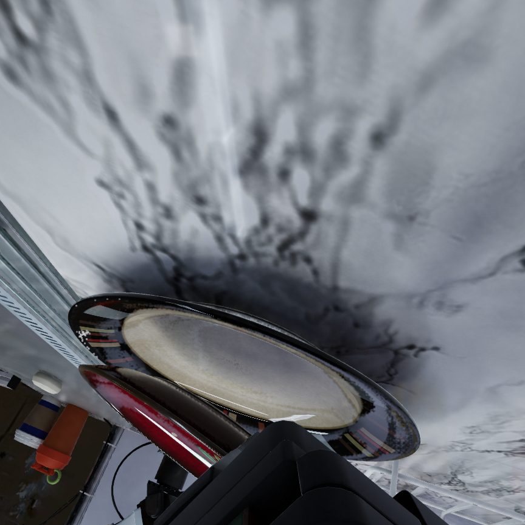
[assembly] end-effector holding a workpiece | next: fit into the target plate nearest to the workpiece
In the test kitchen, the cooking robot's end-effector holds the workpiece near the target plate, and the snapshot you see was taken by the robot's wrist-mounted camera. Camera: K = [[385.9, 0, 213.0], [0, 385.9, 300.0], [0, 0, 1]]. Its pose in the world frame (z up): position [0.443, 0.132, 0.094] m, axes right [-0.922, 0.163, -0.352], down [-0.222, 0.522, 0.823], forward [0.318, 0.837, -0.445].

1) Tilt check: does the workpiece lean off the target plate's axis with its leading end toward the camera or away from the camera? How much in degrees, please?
away, 1 deg
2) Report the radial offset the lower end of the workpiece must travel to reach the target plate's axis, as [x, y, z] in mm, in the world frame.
[9.9, 28.6, 0.0]
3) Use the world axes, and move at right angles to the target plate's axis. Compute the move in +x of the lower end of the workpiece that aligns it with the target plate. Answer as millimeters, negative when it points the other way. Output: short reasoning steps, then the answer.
Move right ≈ -3.2 mm, along [-0.97, 0.22, 0.00]
Move away from the camera ≈ 30.1 mm, along [0.22, 0.97, 0.00]
x: -3.2 × -0.97 + 30.1 × 0.22 = 9.7 mm
=> 9.7
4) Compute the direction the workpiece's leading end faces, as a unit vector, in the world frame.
[-0.23, 0.07, -0.97]
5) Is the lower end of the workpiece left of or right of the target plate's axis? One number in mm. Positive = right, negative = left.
3.2
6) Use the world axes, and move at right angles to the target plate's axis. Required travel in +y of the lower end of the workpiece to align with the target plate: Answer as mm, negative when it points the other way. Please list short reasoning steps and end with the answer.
Move right ≈ -3.2 mm, along [-0.97, 0.22, 0.00]
Move away from the camera ≈ 30.1 mm, along [0.22, 0.97, 0.00]
y: -3.2 × 0.22 + 30.1 × 0.97 = 28.5 mm
=> 28.5
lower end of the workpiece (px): (219, 433)
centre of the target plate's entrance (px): (227, 394)
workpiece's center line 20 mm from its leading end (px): (198, 465)
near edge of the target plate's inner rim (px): (248, 331)
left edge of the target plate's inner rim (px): (81, 338)
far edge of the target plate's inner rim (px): (217, 423)
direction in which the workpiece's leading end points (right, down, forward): [0.57, -0.71, 0.42]
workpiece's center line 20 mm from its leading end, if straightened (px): (206, 470)
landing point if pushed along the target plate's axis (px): (236, 384)
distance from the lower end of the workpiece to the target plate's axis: 30.3 mm
